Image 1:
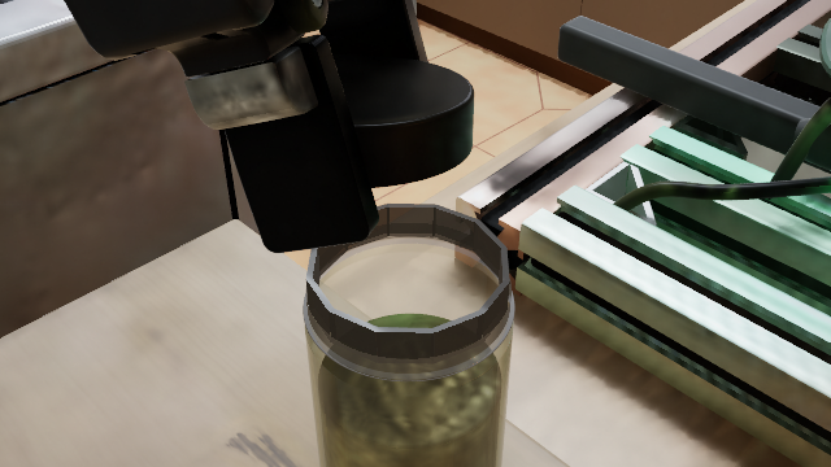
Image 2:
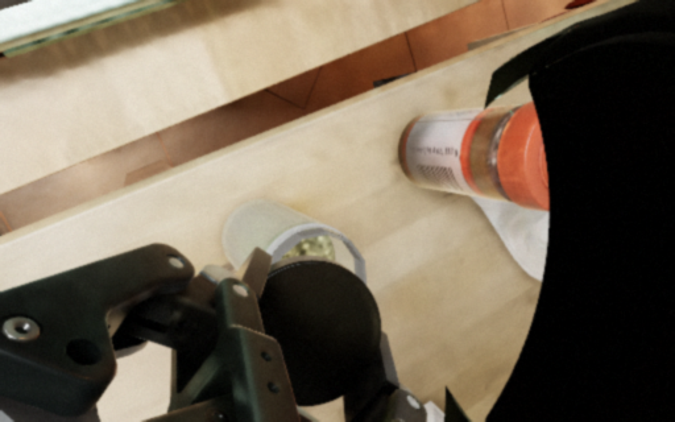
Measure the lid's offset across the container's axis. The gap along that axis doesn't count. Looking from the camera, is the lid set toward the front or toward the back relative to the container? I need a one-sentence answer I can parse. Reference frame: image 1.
It is set toward the back.
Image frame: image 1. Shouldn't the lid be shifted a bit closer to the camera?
Yes
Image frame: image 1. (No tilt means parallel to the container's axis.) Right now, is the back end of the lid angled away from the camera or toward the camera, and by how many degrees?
Away from the camera, 12 degrees
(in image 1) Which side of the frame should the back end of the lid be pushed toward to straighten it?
Left
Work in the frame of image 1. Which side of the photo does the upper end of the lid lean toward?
The right.
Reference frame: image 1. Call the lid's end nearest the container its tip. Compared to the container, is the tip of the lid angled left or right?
Left.
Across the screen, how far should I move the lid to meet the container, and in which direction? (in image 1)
11.1 mm to the right
